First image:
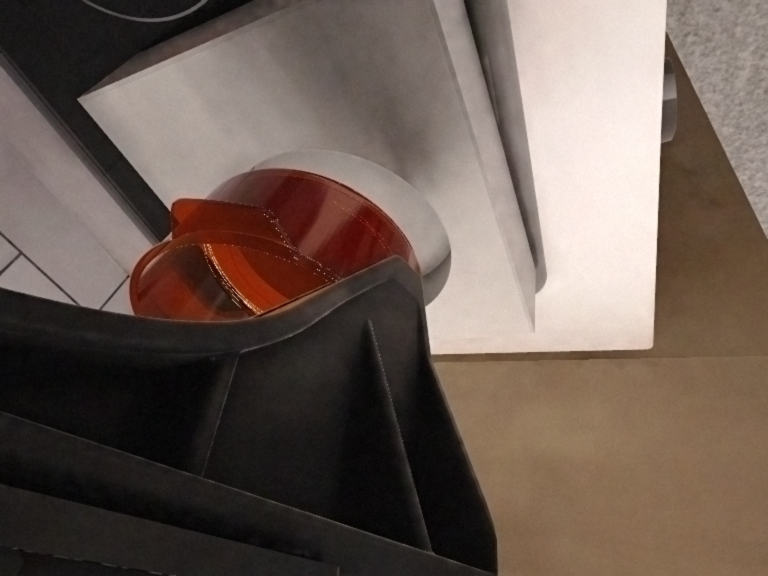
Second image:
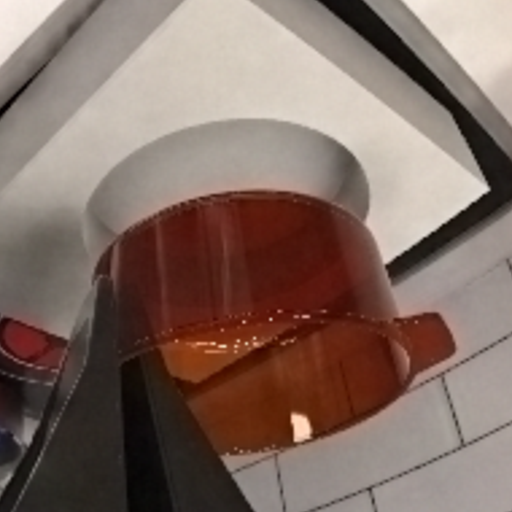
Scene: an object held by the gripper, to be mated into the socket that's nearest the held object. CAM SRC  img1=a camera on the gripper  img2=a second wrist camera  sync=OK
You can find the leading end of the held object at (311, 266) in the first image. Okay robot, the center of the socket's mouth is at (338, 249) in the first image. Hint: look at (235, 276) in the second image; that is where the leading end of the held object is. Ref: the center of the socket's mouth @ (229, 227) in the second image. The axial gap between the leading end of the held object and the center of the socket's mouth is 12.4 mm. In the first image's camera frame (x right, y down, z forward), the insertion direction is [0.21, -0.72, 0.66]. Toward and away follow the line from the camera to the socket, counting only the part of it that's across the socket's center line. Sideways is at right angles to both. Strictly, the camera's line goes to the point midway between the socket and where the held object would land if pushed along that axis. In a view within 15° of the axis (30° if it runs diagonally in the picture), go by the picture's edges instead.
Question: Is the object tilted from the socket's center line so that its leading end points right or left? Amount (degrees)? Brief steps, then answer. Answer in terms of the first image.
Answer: Leading end at (311, 266)
10 mm back along its center line: (300, 285)
If it were straight, that would be at (301, 286)
The difference has a component of 1.3 px left
At about 3.02 px/mm, that's 1.3 / 3.02 = 0.4 mm
Its rear end leans asin(0.4 / 10) = 2° that way, so its leading end points right
Final answer: Right, 2°
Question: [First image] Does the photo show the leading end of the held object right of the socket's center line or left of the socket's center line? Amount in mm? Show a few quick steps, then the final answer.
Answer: Leading end at (311, 266), socket at (338, 249)
Gap along the axis ≈ 12.4 mm
Pushed straight in, it lands at (321, 242)
Its miss has a component of 18.1 px left
Scale that way ≈ 2.76 px/mm
Offset = 18.1 / 2.76 = 6.6 mm
Final answer: Left, 6.6 mm
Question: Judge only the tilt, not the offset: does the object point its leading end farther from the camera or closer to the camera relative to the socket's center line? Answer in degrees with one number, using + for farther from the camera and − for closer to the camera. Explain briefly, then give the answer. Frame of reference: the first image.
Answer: Leading end at (311, 266)
10 mm back along its center line: (300, 285)
If it were straight, that would be at (301, 286)
The difference has a component of 0.5 px closer to the camera
At about 1.85 px/mm, that's 0.5 / 1.85 = 0.3 mm
Its rear end leans asin(0.3 / 10) = 2° that way, so its leading end points farther from the camera
Final answer: 2
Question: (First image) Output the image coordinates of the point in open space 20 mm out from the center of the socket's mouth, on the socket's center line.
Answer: (322, 289)
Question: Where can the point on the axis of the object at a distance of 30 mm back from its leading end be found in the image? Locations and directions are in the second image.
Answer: (247, 371)
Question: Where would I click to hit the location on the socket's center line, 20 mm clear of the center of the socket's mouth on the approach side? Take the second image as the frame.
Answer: (238, 284)
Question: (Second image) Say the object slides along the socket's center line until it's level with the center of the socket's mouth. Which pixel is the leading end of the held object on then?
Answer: (229, 241)
